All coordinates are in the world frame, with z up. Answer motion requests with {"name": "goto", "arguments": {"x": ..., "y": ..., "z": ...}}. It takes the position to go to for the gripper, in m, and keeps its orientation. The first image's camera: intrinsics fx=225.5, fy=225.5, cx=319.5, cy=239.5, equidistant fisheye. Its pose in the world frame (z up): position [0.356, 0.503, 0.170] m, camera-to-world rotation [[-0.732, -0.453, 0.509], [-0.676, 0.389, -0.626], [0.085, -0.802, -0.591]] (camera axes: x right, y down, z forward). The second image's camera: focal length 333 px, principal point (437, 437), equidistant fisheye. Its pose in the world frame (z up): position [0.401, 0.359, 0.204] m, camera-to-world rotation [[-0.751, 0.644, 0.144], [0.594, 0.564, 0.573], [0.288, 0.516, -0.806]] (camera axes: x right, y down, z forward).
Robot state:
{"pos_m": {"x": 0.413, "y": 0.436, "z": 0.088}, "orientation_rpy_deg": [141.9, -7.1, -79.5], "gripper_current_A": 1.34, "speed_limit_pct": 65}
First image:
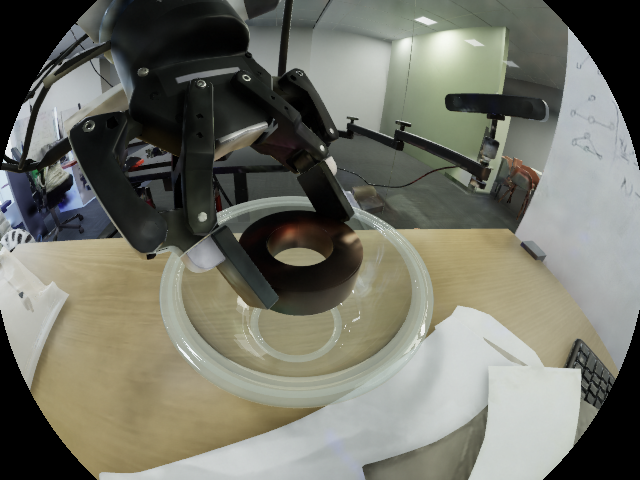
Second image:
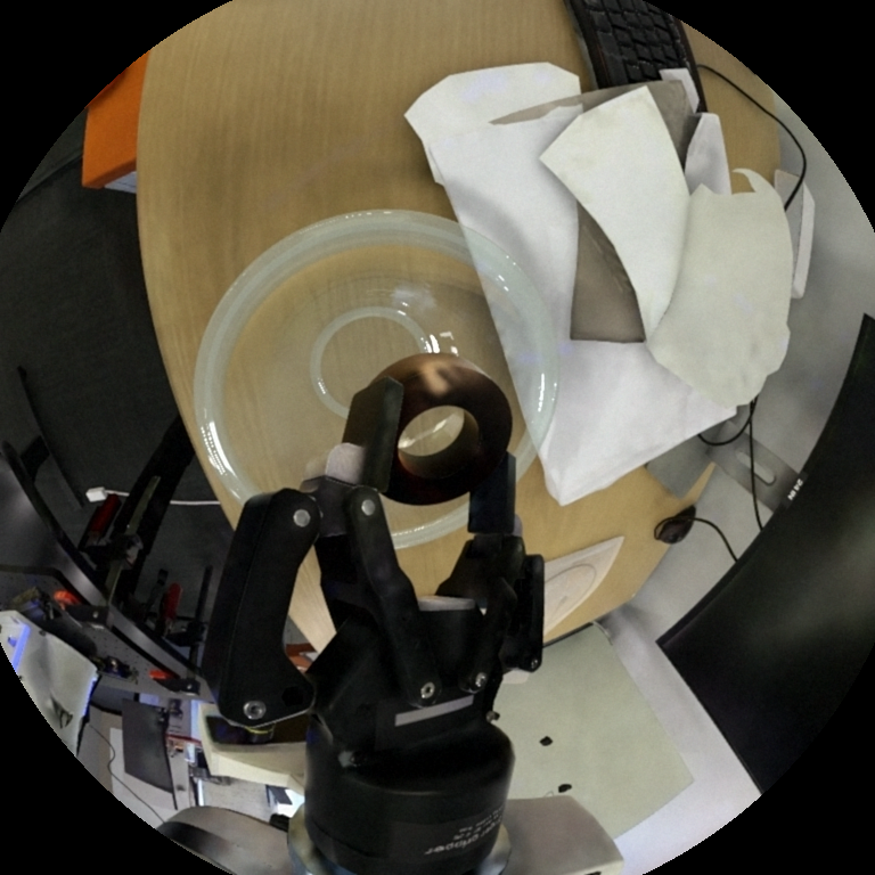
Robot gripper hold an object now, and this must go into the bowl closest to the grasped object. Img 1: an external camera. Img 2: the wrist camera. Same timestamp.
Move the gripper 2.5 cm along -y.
{"name": "goto", "arguments": {"x": 0.413, "y": 0.411, "z": 0.088}}
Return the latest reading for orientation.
[141.9, -7.1, -79.5]
